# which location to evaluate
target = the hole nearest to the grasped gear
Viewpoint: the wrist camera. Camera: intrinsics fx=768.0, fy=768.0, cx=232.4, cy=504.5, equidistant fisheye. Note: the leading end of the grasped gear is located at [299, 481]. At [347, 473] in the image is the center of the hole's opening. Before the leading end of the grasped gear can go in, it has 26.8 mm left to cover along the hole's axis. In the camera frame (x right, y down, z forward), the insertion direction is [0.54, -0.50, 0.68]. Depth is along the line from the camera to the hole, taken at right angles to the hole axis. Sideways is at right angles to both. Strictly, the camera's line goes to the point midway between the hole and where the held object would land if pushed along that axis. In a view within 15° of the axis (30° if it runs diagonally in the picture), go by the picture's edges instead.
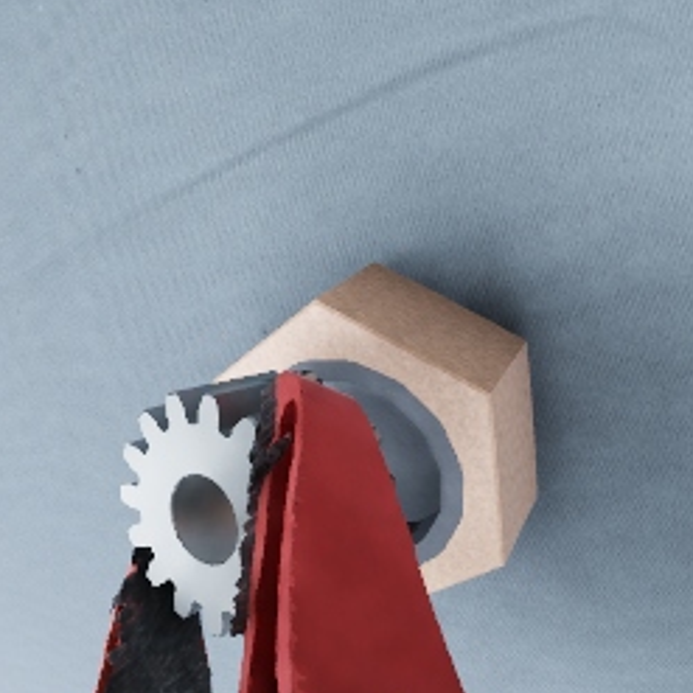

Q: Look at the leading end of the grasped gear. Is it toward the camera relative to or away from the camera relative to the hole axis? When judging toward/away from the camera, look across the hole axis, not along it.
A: Toward
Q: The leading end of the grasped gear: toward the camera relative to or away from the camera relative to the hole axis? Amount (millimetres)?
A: Toward, 12.9 mm
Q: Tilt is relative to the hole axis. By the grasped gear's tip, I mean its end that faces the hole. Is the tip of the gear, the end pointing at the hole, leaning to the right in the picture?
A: Yes
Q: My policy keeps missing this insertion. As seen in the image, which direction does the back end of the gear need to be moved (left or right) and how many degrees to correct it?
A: Right, 15 degrees
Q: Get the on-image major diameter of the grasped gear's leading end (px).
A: 227 px
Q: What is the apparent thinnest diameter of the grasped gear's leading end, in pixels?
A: 171 px
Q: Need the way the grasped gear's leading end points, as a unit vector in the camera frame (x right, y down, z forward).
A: [0.67, -0.26, 0.69]
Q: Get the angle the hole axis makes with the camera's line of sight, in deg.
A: 40°
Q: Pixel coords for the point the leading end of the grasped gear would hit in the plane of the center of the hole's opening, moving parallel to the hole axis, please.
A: [359, 420]
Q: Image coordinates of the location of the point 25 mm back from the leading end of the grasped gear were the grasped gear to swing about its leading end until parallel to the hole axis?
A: [226, 555]
